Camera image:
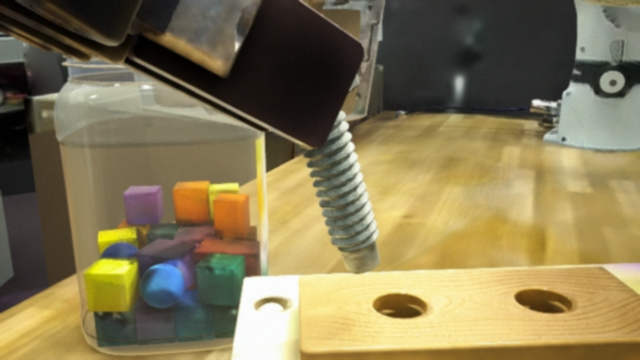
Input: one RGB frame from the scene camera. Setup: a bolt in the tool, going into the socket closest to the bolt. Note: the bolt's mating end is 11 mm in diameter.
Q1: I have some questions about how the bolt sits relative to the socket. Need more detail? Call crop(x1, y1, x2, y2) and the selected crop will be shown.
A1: crop(270, 80, 550, 360)
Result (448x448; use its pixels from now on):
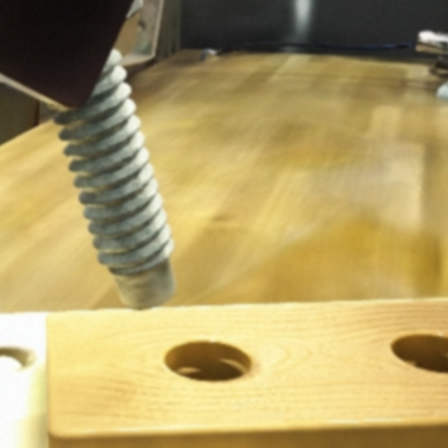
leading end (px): (150, 296)
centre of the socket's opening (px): (207, 359)
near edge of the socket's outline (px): (208, 380)
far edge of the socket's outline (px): (206, 339)
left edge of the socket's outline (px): (163, 357)
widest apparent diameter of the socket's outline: 88 px
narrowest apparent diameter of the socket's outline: 41 px
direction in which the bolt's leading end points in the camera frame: [0.28, 0.90, 0.33]
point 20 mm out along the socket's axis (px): (211, 238)
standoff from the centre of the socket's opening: 12.5 mm
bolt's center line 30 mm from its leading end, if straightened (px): (151, 97)
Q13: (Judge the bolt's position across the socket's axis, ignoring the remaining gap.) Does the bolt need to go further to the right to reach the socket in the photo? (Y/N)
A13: Y
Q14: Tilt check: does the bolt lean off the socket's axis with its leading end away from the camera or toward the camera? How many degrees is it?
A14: away, 7°
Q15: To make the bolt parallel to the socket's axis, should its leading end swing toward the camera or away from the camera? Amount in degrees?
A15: toward, 7°
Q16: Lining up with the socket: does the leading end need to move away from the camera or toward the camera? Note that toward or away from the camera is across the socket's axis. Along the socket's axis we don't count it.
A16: away
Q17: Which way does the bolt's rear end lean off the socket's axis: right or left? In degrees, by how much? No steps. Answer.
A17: left, 15°
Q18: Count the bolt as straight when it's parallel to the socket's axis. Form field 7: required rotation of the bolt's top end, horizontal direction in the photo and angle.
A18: Right, 15°
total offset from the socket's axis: 10.3 mm
